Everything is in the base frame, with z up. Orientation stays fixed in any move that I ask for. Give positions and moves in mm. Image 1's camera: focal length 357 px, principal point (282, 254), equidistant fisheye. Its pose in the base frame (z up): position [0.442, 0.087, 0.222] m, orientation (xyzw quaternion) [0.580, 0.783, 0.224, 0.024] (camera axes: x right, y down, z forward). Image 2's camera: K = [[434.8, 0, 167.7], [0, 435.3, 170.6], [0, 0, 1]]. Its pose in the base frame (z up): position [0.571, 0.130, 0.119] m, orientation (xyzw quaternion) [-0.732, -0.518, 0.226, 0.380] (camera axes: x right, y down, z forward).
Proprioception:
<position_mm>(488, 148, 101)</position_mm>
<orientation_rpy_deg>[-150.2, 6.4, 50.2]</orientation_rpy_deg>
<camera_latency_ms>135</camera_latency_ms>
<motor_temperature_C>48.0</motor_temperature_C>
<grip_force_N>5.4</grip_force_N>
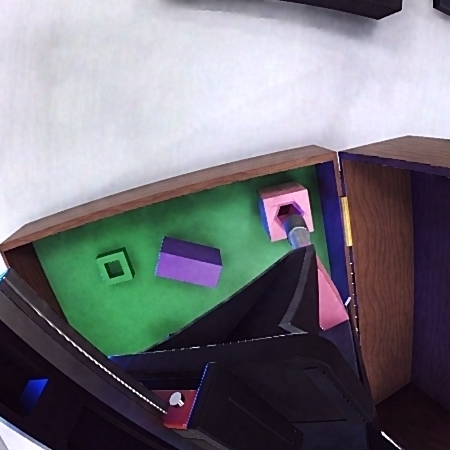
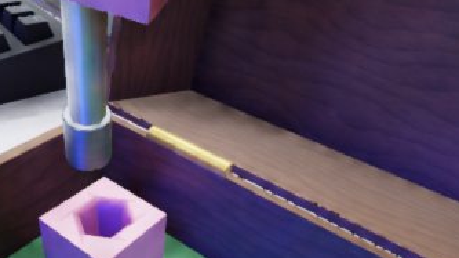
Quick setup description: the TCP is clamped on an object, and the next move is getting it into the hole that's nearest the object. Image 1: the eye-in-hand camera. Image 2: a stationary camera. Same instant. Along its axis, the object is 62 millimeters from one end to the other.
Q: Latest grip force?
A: 5.4 N
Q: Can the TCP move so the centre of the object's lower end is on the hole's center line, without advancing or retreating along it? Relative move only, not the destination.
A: (1, 3, 0)
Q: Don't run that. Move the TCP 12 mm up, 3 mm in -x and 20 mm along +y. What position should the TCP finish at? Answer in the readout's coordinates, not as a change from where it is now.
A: (485, 168, 113)
